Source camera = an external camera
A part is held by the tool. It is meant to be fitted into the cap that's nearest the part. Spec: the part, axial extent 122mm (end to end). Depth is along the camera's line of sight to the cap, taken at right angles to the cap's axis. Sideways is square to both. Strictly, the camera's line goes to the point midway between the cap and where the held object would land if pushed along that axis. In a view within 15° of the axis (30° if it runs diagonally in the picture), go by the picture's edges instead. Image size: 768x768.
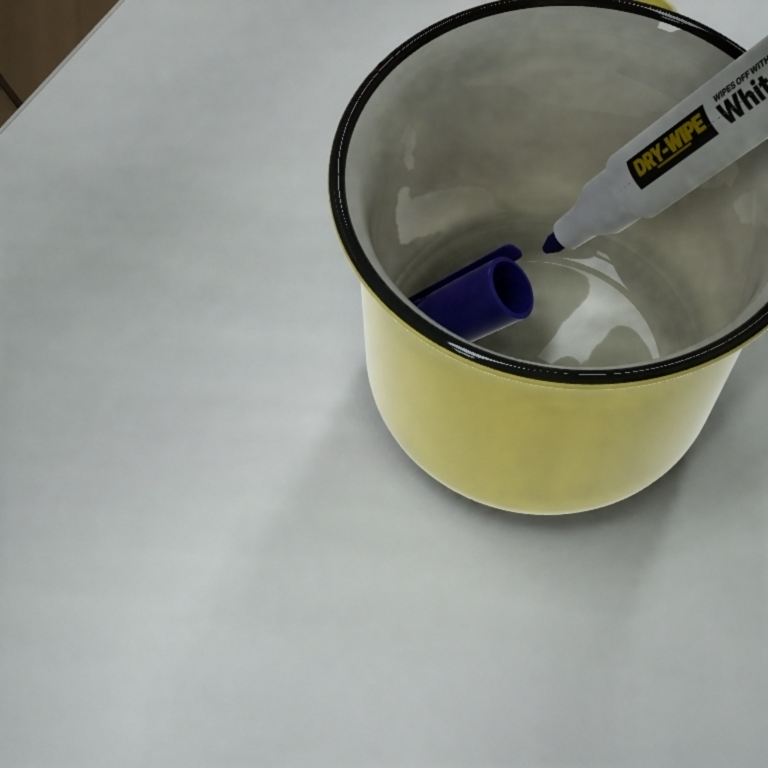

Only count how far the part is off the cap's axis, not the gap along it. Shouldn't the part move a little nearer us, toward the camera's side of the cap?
No
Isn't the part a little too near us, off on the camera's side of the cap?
Yes
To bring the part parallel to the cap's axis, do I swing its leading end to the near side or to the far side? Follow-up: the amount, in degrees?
Near side, 7°
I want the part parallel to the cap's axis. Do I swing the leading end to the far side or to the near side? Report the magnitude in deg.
Near side, 7°
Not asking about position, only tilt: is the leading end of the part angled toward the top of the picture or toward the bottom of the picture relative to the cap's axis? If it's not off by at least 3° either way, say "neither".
Down
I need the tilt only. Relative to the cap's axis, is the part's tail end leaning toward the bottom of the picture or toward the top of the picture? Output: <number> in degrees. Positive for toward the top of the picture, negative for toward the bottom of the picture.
+7
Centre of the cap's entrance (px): (512, 287)
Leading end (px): (544, 250)
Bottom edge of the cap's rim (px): (524, 312)
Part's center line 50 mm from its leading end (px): (714, 126)
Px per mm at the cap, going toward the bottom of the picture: 4.3
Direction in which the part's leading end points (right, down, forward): [-0.52, 0.37, 0.77]
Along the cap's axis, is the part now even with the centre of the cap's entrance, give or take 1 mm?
No
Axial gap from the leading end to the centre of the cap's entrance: 13 mm
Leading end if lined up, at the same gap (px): (555, 266)
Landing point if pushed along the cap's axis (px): (501, 272)
